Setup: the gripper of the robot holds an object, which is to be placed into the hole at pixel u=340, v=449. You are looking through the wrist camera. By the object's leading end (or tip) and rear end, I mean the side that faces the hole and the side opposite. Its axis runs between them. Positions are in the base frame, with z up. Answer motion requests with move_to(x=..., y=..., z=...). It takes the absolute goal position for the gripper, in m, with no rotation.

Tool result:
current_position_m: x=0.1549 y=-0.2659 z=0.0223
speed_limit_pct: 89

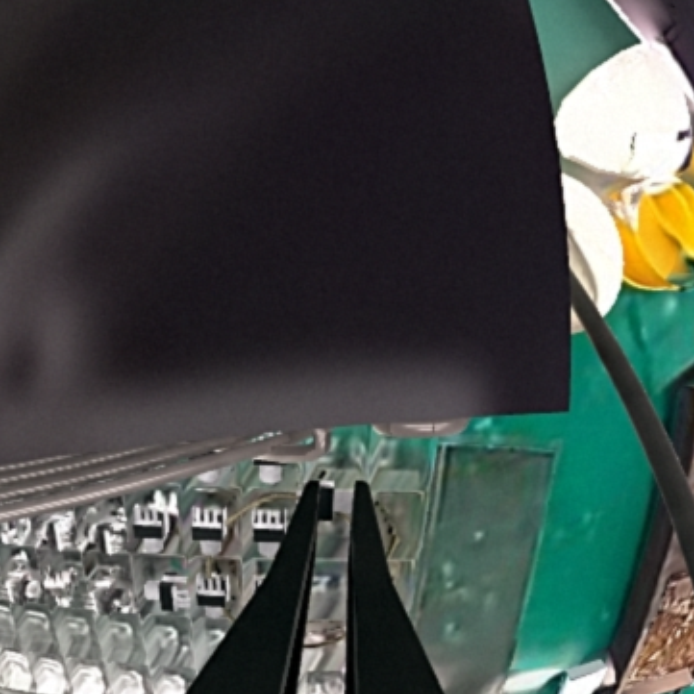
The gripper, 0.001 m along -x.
move_to(x=0.1539, y=-0.2659, z=0.0223)
